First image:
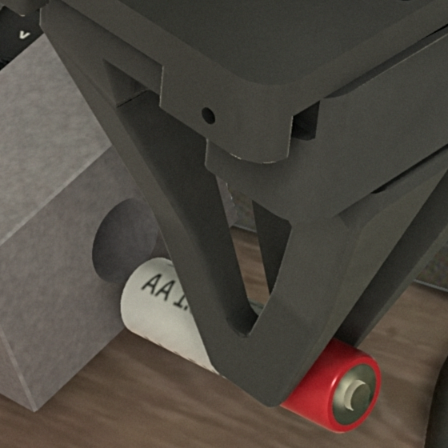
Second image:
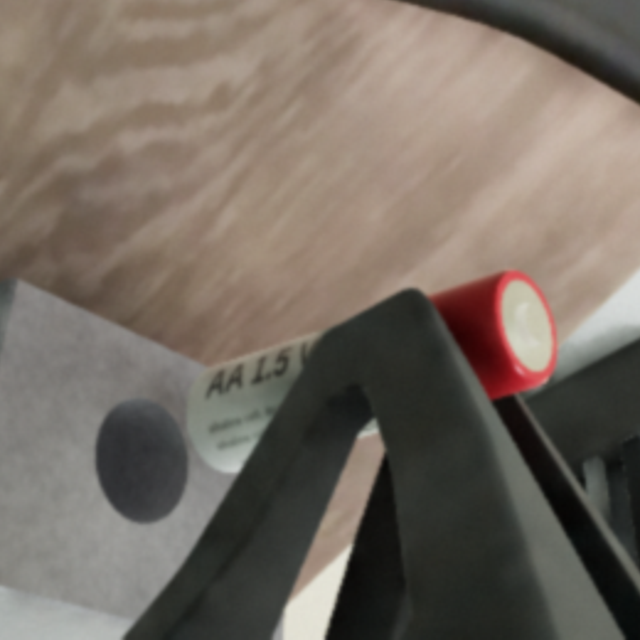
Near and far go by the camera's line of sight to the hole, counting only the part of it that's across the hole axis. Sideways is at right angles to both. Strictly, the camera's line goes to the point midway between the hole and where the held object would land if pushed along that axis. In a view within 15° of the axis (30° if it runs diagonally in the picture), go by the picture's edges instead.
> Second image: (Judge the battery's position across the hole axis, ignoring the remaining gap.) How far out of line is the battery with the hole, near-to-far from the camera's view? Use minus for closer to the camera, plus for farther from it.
+6.7 mm
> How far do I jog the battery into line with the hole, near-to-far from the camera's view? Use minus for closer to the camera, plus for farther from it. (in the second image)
-6.7 mm
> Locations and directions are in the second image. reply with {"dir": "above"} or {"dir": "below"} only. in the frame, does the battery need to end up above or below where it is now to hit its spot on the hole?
{"dir": "below"}
